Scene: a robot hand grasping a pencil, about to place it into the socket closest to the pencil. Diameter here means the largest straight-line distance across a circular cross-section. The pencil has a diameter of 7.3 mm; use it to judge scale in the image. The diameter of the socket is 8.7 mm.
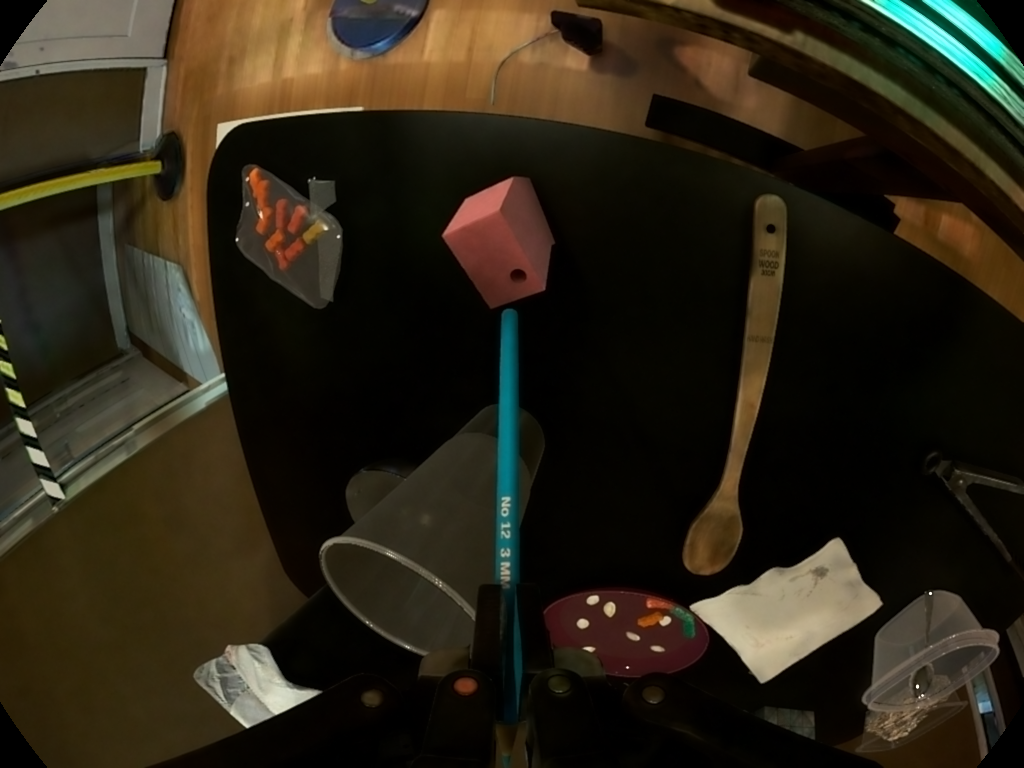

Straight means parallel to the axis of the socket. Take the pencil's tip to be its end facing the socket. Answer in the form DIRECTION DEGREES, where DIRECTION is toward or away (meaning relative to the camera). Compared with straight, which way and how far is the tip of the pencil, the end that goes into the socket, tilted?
toward 5
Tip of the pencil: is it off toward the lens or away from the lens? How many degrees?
Toward the lens, 5°
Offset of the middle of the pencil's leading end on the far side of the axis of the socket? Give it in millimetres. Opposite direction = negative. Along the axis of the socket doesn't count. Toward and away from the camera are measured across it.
1.6
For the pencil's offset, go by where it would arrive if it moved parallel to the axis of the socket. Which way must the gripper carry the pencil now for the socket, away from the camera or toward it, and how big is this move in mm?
Toward the camera, 1.6 mm.
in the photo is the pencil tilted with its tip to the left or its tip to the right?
left
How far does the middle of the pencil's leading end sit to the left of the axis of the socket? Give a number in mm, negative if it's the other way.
-0.4
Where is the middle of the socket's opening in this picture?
[518, 276]
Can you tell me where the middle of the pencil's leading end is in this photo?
[509, 313]
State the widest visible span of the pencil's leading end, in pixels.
16 px
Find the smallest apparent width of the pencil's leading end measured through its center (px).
12 px
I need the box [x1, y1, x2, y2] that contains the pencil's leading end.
[501, 307, 517, 319]
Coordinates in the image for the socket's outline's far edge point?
[516, 282]
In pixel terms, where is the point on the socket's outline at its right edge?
[526, 278]
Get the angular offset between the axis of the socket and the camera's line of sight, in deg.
33°
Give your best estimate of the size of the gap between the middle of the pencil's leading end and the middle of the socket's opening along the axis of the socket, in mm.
30.0 mm
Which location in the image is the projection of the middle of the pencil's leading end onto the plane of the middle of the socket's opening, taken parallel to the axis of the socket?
[518, 278]
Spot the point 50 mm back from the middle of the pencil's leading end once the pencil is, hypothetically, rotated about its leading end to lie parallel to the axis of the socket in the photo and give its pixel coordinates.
[490, 395]
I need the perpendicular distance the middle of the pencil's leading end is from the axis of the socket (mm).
1.7 mm
